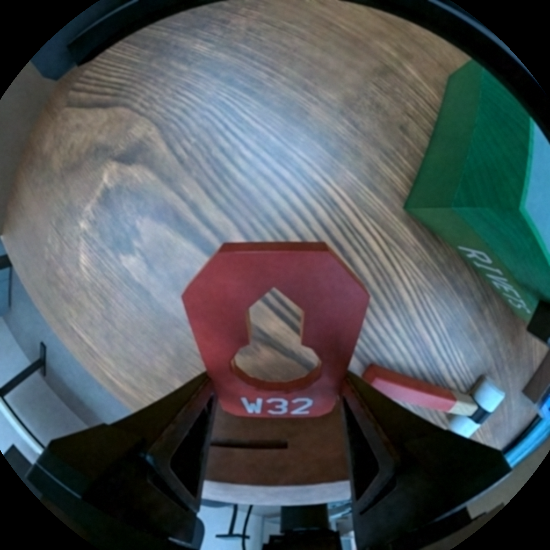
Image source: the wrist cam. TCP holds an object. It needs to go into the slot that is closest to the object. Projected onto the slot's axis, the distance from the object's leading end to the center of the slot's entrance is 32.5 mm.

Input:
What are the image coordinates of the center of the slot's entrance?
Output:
(243, 444)
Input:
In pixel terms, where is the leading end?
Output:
(277, 411)
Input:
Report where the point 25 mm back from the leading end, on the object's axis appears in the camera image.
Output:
(276, 389)
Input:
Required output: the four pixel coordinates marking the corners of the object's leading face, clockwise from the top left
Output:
(235, 404), (320, 405), (321, 416), (233, 415)
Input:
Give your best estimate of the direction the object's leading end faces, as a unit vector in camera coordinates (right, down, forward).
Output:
[0.02, 0.86, 0.51]
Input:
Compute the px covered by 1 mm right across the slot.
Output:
1.5
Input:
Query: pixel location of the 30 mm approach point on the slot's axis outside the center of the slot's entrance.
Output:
(232, 416)
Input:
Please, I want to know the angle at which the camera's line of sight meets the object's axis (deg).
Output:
24.6
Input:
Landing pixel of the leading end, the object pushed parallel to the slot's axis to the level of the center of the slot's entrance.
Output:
(282, 442)
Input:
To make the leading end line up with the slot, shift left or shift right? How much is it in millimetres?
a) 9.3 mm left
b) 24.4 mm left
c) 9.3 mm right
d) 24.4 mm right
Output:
b
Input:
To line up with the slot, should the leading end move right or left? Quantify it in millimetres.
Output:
24.4 mm left
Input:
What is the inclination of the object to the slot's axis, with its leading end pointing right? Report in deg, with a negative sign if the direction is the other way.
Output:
-0.7
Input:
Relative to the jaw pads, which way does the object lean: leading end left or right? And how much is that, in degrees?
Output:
0.5° left
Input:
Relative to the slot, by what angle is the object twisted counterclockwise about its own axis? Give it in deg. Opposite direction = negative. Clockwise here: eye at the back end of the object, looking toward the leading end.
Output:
0.0
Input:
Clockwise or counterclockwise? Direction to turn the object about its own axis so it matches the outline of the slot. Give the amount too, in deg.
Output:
0.0°
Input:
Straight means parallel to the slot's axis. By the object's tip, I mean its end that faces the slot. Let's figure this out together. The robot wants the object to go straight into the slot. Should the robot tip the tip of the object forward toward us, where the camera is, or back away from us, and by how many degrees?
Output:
Forward toward us, 17.2 degrees.
